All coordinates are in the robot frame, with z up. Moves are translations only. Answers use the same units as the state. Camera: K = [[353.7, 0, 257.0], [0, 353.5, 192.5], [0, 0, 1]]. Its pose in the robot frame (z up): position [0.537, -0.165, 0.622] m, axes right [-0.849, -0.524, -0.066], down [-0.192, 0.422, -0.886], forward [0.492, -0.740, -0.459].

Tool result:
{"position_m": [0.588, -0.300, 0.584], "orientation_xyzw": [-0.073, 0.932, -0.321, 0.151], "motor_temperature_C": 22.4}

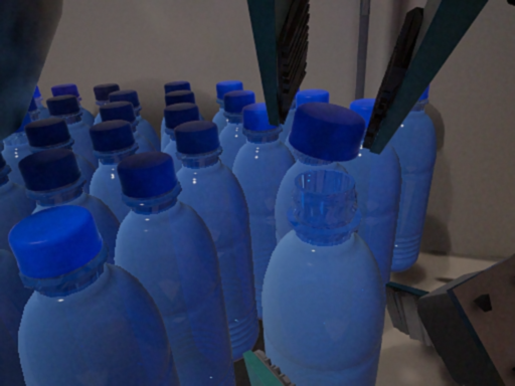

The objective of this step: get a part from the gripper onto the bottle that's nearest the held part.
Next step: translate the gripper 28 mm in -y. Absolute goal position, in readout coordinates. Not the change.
[0.588, -0.328, 0.584]
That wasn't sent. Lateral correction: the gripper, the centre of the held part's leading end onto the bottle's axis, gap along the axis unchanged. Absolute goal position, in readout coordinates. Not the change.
[0.583, -0.291, 0.584]
